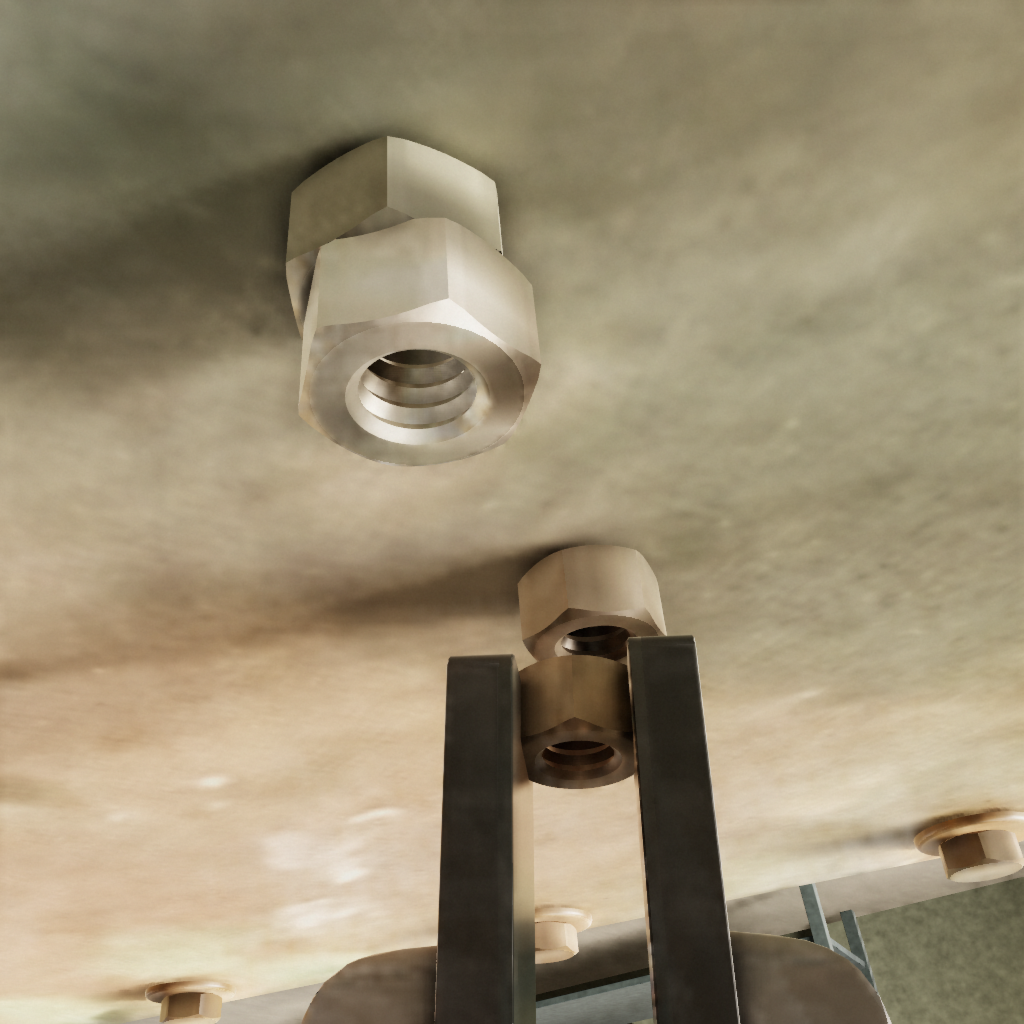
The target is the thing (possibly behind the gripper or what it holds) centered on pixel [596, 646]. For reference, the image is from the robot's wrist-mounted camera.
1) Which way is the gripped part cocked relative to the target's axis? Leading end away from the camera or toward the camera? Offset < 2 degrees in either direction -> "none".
away
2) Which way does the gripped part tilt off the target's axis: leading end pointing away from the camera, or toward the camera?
away
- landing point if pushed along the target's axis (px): (572, 662)
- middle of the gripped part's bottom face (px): (575, 687)
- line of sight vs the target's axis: 63 degrees
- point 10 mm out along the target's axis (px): (607, 731)
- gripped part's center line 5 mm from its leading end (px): (577, 728)
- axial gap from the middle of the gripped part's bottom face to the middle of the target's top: 0.31 cm
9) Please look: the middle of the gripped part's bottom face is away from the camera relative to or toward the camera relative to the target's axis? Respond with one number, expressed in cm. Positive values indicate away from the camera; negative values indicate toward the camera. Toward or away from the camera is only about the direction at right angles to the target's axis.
0.33
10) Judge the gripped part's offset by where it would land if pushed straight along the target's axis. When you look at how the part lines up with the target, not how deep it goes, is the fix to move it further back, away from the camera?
No
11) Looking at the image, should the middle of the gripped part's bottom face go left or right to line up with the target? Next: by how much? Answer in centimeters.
right, 0.29 cm
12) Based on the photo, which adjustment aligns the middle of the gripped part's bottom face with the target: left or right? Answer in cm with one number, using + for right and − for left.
0.29
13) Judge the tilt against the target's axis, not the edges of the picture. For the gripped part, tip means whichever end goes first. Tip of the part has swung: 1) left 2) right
2
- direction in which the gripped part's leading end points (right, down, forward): [0.00, -0.77, 0.64]
